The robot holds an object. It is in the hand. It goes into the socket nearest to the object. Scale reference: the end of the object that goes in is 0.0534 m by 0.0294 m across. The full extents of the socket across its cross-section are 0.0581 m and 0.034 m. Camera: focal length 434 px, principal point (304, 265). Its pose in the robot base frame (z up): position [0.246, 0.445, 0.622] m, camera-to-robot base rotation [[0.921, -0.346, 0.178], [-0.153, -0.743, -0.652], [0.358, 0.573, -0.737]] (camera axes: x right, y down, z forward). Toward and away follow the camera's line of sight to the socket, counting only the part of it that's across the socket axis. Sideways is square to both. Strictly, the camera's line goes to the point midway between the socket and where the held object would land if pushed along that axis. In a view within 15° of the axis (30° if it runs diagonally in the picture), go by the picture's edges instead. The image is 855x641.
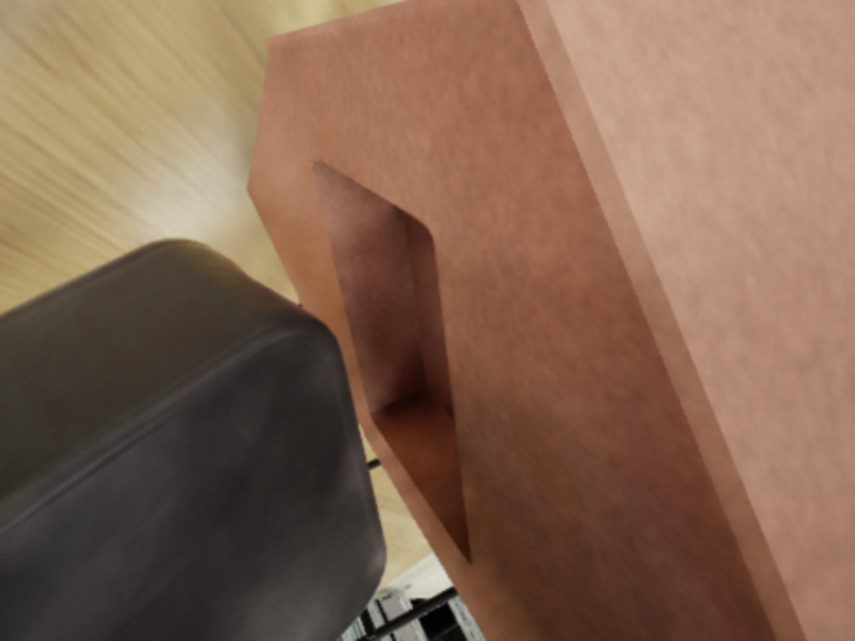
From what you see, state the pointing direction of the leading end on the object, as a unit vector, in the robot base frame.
[0.94, -0.09, -0.32]
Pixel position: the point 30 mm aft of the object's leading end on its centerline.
(99, 558)
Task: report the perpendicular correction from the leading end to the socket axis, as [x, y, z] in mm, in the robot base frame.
[0.0, 0.1, -0.5]
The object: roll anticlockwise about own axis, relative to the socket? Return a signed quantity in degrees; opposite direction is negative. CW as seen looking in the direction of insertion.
-2
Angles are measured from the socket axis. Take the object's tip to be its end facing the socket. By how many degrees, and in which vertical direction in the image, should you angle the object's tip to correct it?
13° down
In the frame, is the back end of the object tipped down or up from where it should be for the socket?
down
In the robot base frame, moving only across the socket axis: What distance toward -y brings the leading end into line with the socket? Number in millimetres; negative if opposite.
0
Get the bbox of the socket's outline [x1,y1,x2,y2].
[309, 154, 472, 576]
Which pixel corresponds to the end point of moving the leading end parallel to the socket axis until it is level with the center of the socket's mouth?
(391, 364)
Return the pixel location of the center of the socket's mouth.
(389, 361)
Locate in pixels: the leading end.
(305, 401)
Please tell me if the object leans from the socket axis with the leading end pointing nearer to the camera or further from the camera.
Further
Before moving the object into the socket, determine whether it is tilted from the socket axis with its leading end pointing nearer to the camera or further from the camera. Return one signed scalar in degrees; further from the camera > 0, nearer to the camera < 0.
15
